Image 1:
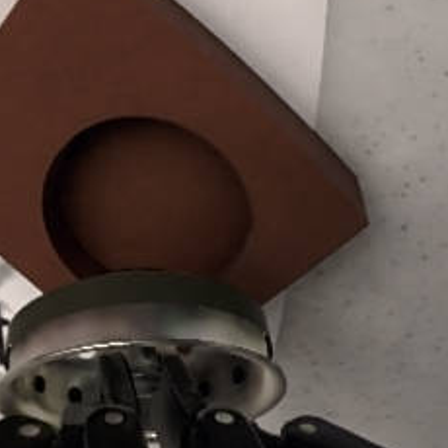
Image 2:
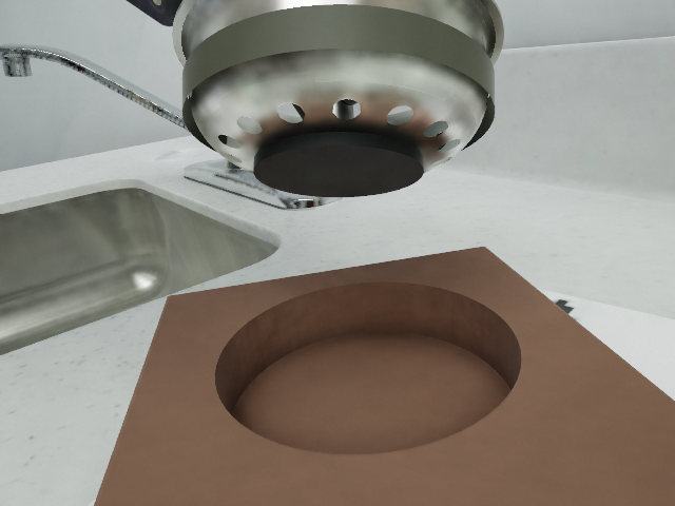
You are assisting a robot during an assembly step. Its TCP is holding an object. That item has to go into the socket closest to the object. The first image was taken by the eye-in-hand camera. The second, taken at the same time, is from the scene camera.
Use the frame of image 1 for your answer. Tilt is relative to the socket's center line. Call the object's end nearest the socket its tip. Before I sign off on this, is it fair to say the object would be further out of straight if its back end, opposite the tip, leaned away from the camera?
Yes

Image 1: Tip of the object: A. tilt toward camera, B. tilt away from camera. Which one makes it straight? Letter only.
B

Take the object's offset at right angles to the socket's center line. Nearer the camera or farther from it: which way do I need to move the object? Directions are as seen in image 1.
Nearer the camera.

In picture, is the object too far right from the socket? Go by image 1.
Yes

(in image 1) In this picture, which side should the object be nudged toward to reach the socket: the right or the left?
It should be nudged toward the left.

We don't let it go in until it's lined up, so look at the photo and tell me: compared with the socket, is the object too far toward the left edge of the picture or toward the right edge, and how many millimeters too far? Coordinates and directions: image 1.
Toward the right edge, 9.3 mm

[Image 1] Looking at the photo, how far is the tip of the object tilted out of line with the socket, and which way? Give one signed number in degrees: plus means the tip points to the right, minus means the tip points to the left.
-23.8°
